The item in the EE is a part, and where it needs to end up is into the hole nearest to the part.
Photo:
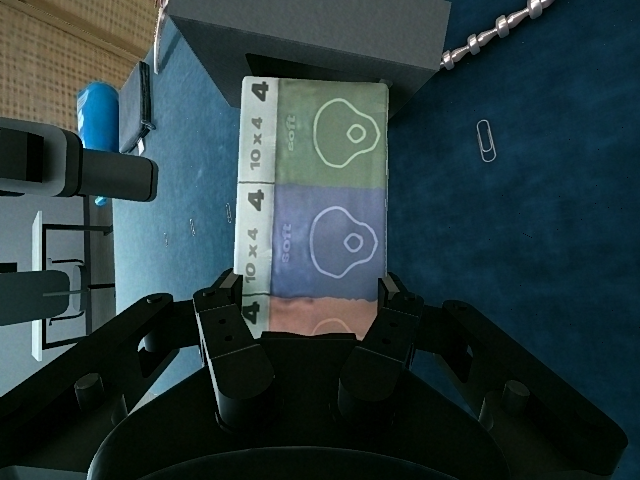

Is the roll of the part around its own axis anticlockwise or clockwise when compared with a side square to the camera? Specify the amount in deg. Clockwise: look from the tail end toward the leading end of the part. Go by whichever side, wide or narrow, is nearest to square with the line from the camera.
0 degrees
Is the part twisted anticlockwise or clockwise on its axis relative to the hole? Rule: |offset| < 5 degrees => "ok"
ok
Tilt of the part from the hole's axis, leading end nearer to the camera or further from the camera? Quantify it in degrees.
9 degrees further
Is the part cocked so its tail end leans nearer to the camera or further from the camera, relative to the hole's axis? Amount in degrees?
9 degrees nearer
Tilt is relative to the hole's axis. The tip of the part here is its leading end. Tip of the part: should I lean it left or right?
Right.
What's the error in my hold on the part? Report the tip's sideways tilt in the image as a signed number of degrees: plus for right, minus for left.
-6°
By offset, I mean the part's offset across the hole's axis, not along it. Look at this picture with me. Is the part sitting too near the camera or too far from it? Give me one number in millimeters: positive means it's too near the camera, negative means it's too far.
+4.9 mm
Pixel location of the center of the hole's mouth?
(317,90)
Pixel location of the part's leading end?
(315,103)
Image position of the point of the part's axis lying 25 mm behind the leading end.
(313,145)
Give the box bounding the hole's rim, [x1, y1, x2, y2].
[244, 51, 394, 116]
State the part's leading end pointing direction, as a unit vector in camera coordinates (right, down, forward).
[0.03, -1.00, 0.04]
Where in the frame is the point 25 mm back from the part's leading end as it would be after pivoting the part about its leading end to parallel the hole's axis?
(309,146)
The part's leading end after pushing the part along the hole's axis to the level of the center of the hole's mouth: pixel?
(317,86)
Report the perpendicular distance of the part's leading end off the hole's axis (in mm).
4.9
